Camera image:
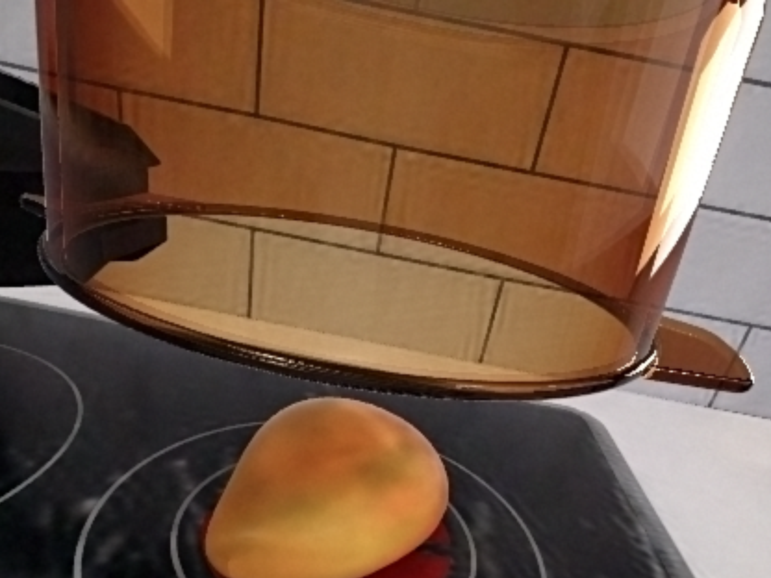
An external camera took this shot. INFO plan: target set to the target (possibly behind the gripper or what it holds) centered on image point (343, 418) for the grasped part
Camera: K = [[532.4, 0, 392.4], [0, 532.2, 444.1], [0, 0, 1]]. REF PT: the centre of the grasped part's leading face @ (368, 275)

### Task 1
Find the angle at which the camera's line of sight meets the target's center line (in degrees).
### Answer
62
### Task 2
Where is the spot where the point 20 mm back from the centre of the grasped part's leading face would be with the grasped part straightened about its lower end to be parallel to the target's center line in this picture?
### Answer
(390, 125)
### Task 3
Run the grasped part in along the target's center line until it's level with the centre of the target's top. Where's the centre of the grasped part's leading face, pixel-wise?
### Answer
(346, 425)
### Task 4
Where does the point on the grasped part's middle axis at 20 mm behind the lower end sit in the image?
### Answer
(390, 125)
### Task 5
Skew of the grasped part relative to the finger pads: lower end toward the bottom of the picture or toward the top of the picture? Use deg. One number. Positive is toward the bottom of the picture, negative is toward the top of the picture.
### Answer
90
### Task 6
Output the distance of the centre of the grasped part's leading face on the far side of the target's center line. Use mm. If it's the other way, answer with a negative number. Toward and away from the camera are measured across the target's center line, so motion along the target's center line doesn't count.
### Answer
-2.4
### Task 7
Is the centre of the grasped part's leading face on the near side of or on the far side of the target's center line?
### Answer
Near side
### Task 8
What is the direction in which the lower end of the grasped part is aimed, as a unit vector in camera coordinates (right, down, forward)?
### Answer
[-0.17, 0.85, 0.50]
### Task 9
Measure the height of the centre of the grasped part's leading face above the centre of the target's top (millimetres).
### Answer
26.5
